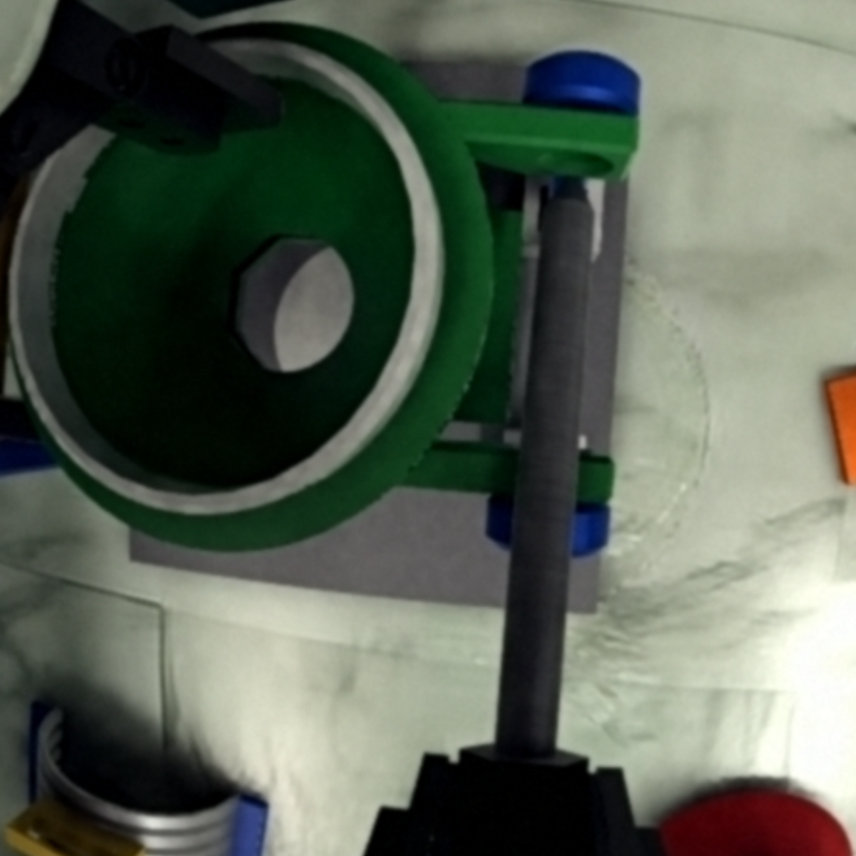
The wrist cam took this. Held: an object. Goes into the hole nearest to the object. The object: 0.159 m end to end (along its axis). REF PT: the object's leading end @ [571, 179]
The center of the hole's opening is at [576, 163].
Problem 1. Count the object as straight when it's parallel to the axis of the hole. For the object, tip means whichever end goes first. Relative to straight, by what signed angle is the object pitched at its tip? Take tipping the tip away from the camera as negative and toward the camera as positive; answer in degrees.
-17°
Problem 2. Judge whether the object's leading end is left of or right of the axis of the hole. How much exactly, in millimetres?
Left, 0.7 mm
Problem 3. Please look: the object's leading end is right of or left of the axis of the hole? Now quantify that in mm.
Left, 0.7 mm
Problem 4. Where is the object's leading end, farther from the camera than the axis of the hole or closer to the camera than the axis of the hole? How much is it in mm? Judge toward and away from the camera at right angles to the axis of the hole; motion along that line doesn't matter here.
Farther, 1.9 mm
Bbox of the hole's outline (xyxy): [541, 151, 610, 174]
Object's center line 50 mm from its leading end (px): [554, 380]
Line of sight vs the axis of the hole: 72°
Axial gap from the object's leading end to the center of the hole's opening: 3.5 mm
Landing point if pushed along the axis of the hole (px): [572, 165]
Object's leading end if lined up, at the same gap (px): [575, 177]
